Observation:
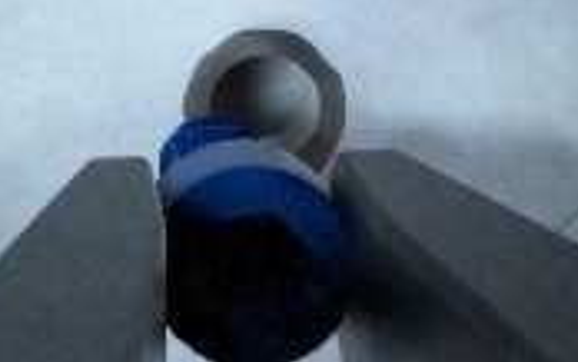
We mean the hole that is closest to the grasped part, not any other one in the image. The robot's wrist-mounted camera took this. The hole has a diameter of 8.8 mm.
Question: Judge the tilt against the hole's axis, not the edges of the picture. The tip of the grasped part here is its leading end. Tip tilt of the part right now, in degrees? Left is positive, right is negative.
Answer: +3°
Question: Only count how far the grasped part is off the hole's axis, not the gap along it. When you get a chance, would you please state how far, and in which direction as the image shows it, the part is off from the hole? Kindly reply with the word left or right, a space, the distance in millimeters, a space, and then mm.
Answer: left 4 mm
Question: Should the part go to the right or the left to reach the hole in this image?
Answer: The right
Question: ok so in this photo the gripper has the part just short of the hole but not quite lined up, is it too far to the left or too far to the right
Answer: too far to the left
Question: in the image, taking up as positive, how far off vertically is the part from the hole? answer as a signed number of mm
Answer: -4 mm
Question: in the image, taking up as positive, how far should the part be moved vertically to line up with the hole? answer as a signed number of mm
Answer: +4 mm
